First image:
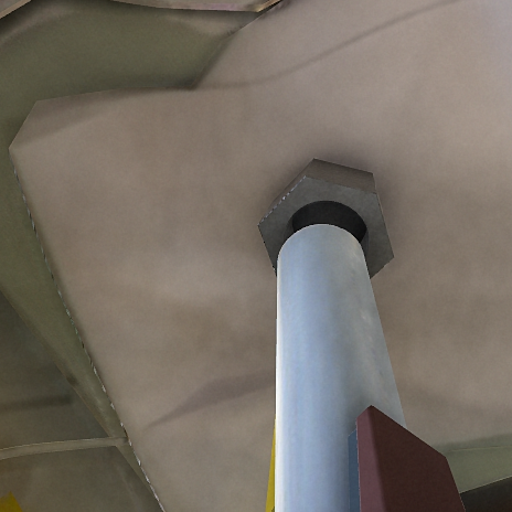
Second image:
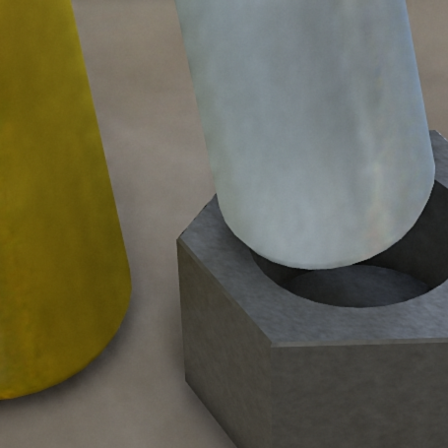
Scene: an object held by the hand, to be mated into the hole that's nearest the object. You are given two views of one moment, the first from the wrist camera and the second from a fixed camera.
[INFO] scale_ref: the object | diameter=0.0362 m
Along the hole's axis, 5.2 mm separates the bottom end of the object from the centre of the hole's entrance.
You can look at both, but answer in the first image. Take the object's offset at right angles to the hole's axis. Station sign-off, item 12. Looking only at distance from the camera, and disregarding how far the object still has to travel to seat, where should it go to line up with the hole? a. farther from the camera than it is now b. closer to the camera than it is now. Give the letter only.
b
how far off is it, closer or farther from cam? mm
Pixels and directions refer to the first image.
farther, 6.0 mm
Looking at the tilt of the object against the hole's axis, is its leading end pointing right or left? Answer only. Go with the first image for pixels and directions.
left
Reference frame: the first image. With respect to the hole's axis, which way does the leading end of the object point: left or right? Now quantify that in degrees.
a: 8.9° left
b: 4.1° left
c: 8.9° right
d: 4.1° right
a
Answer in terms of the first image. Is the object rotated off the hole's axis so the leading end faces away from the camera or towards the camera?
towards
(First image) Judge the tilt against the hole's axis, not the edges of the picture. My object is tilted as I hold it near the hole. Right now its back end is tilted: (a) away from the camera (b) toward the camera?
a
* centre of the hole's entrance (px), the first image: (326, 241)
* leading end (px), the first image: (320, 258)
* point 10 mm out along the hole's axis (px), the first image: (324, 251)
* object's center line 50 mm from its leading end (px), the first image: (330, 343)
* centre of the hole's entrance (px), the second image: (357, 230)
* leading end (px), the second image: (328, 194)
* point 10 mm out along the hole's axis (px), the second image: (359, 185)
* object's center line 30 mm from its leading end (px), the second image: (302, 65)
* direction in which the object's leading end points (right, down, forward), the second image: [0.25, 0.61, 0.75]
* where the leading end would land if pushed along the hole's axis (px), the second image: (327, 217)
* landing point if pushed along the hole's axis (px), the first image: (321, 253)
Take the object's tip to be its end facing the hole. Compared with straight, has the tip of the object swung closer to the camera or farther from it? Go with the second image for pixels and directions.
farther
